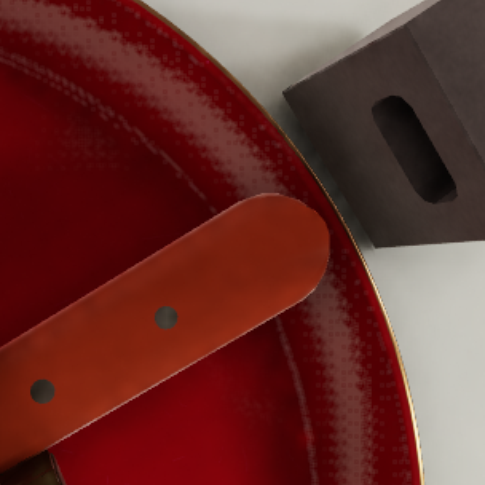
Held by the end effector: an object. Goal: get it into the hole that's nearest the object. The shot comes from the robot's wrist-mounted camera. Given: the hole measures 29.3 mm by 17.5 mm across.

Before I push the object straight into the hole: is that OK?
Not yet. Tilt the object's back end 4.8° toward the bottom of the picture, pivoting on its leading end. Twist it 2.4° clockwise, as seen from its back end. Shift the object 0.46 cm to the near side. Then slide it straight in.
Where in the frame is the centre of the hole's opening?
(413, 151)
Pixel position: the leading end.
(313, 225)
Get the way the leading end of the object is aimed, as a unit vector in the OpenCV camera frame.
[0.84, -0.50, 0.22]
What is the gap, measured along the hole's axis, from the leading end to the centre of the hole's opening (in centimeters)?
3.01
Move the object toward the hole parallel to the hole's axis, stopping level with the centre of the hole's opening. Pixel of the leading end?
(406, 158)
